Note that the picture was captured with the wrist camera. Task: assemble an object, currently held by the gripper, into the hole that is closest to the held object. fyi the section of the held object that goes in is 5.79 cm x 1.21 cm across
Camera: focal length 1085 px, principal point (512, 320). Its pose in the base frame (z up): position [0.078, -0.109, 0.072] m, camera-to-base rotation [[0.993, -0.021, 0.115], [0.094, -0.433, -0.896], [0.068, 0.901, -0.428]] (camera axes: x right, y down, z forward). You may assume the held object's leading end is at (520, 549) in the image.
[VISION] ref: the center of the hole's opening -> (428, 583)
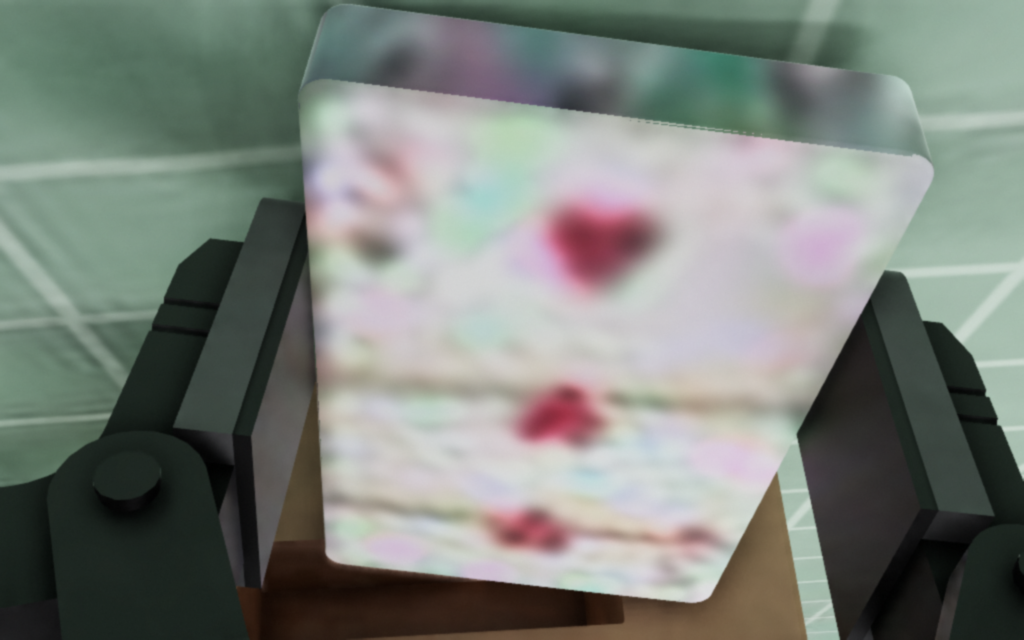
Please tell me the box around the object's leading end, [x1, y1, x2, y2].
[330, 496, 703, 605]

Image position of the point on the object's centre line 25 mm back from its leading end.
(541, 460)

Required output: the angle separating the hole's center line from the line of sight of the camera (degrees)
12.1

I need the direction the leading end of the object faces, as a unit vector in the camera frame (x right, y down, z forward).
[-0.11, 0.65, 0.75]

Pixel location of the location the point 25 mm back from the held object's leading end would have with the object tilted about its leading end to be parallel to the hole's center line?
(537, 504)

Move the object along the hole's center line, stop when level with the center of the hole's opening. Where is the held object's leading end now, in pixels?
(516, 562)

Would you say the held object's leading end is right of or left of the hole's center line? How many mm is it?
14.0 mm right

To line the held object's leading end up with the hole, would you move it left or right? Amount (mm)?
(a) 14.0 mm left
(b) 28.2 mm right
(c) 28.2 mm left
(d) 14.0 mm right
a

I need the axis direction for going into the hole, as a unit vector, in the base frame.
[0.01, -1.00, 0.00]

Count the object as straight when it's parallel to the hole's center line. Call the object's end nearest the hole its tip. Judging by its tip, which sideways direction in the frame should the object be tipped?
Right

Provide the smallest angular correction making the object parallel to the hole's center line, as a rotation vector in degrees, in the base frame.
[15, 0, 3]

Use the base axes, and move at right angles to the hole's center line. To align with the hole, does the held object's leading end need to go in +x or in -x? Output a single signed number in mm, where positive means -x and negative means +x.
14.2

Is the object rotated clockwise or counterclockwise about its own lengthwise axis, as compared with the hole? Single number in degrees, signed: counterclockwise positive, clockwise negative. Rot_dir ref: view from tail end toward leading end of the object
-8.8

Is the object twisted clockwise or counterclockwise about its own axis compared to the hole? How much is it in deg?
8.8° clockwise

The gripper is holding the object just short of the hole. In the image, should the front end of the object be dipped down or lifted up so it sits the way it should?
up

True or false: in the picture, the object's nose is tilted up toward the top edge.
False

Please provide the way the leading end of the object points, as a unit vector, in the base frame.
[-0.03, -0.97, 0.25]

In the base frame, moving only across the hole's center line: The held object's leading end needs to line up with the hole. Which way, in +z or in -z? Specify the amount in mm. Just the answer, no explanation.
2.6 mm +z

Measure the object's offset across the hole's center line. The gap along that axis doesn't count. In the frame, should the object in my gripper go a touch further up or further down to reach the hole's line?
down

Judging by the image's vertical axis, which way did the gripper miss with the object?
Up
